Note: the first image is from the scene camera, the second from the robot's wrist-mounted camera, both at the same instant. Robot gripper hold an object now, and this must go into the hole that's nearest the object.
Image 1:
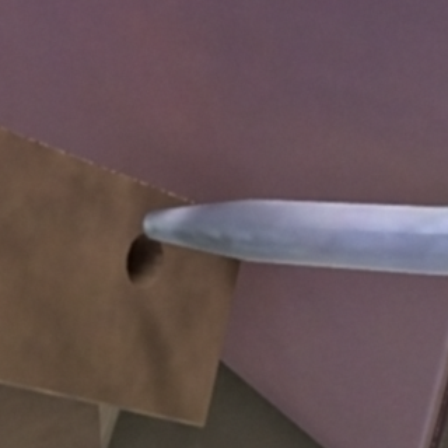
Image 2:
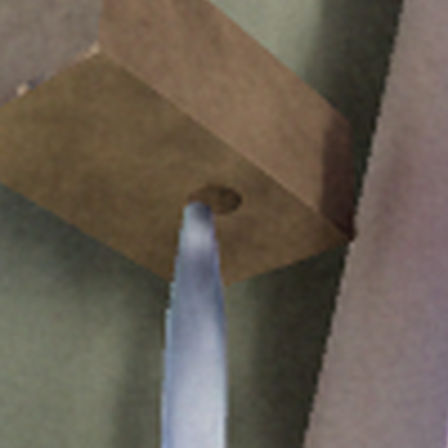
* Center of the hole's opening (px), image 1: (145, 260)
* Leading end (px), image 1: (153, 225)
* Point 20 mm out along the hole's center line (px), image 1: (273, 282)
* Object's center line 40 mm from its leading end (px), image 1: (433, 234)
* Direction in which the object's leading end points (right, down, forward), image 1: [-0.75, -0.17, 0.64]
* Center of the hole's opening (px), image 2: (215, 200)
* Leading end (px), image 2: (198, 211)
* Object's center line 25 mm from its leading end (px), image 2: (196, 398)
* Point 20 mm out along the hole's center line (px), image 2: (213, 344)
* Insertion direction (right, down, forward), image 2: [0.01, -0.94, 0.33]
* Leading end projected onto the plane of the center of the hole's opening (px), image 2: (199, 164)
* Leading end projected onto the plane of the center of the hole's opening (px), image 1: (111, 218)
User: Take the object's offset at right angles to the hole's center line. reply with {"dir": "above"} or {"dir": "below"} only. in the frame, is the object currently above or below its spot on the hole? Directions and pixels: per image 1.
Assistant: {"dir": "above"}
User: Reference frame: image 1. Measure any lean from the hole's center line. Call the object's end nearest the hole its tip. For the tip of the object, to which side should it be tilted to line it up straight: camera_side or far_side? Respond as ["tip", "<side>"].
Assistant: ["tip", "camera_side"]
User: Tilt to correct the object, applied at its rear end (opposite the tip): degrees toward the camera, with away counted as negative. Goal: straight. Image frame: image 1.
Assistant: -4°
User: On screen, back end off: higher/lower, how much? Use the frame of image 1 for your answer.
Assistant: Higher, 4°
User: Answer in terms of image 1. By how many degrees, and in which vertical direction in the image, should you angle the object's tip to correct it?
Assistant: 4° up
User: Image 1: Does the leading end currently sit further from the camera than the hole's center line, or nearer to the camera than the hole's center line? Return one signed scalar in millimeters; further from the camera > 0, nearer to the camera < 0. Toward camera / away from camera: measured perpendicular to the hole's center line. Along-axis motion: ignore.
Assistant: -6.9
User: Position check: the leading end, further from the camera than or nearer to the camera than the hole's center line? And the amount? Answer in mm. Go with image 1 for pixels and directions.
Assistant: Nearer, 6.9 mm
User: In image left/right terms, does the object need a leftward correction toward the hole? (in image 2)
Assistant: No
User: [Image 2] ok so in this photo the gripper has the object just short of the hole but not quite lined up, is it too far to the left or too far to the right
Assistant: too far to the left
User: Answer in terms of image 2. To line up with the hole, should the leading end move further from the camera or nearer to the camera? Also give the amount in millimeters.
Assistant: Further, 7.9 mm
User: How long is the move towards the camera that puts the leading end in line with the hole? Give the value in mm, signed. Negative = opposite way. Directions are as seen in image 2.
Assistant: -7.9
